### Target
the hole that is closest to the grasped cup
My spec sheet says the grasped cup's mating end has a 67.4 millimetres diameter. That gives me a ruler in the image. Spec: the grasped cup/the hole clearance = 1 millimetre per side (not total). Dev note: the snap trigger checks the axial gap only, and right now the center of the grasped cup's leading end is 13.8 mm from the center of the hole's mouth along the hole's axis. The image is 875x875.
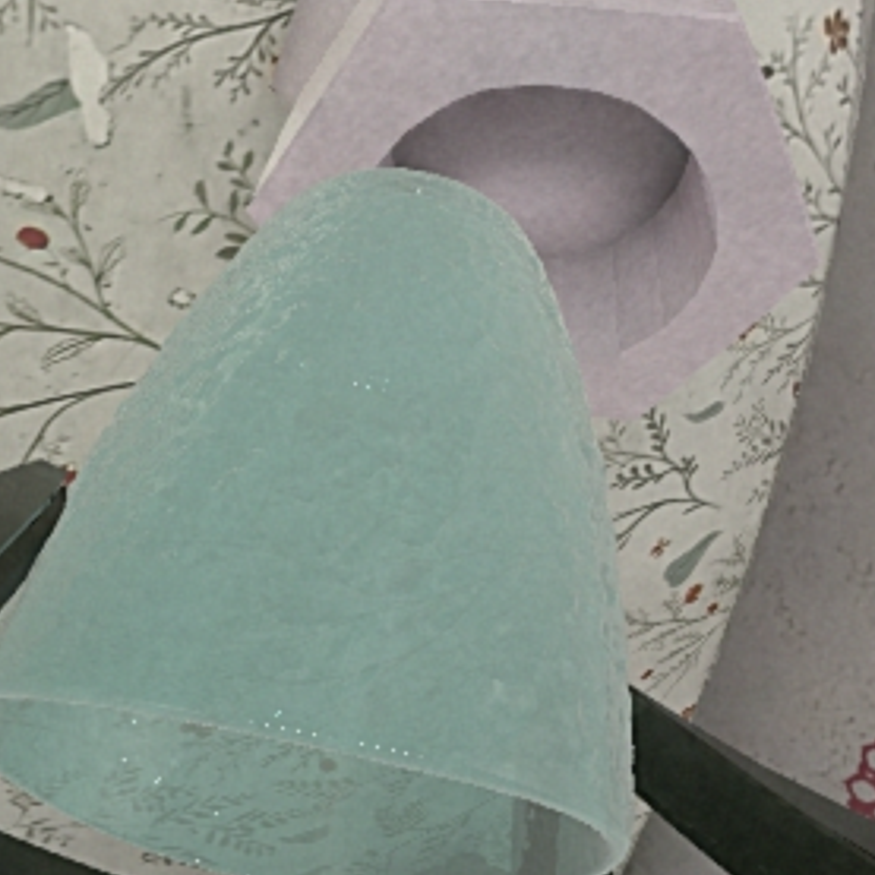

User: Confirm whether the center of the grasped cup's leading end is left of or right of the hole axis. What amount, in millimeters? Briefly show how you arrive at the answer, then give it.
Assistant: Leading end at (398, 283), hole at (539, 243)
Gap along the axis ≈ 13.8 mm
Pushed straight in, it lands at (409, 236)
Its miss has a component of 129.9 px left
Scale that way ≈ 5.17 px/mm
Offset = 129.9 / 5.17 = 25.1 mm
So: left, 25.1 mm

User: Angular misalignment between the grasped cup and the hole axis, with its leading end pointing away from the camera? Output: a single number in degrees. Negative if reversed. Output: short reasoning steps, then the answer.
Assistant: If it were straight, the grasped cup would be seen about 43° from end-on
It's seen about 41° from end-on
Its rear end leans 43 - 41 = 2° towards the camera, so its leading end points away from the camera
So: 2

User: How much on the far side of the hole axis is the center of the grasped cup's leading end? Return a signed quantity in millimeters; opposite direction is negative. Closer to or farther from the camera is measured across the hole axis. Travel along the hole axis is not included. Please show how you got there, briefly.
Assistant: Leading end at (398, 283), hole at (539, 243)
Gap along the axis ≈ 13.8 mm
Pushed straight in, it lands at (409, 236)
Its miss has a component of 7.6 px away from the camera
Scale that way ≈ 4.02 px/mm
Offset = 7.6 / 4.02 = 1.9 mm
So: 1.9

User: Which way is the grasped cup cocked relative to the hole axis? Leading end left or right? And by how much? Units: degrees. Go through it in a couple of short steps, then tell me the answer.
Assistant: Leading end at (398, 283)
50 mm back along its center line: (352, 508)
If it were straight, that would be at (345, 511)
The difference has a component of 6.3 px right
At about 7.0 px/mm, that's 6.3 / 7.0 = 0.9 mm
Its rear end leans asin(0.9 / 50) = 1° that way, so its leading end points left
So: left, 1 degree
